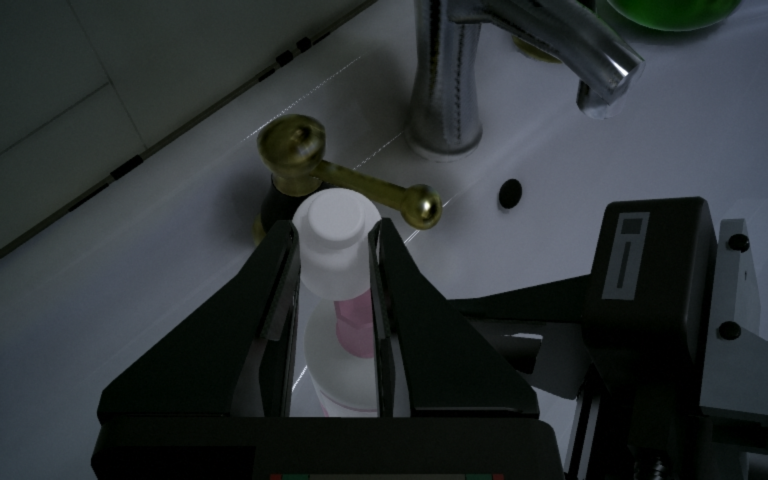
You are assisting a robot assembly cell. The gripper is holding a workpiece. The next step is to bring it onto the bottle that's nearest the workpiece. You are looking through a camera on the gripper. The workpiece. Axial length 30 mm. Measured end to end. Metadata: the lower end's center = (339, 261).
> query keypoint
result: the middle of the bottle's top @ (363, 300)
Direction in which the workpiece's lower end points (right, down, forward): [-0.04, 0.41, 0.91]
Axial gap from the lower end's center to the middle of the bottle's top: 10.7 mm
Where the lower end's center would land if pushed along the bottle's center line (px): (342, 278)
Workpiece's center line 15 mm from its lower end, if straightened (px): (333, 233)
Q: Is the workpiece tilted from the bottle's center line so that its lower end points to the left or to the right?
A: Left
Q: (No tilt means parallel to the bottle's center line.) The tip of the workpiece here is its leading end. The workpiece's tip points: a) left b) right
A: a
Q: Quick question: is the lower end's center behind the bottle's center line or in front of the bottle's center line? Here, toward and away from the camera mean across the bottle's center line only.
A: Behind
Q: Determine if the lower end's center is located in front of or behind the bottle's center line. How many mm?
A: 8.3 mm behind
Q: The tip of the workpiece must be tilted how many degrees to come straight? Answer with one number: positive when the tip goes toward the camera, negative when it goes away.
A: +7°
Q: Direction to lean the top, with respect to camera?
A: Away from the camera.
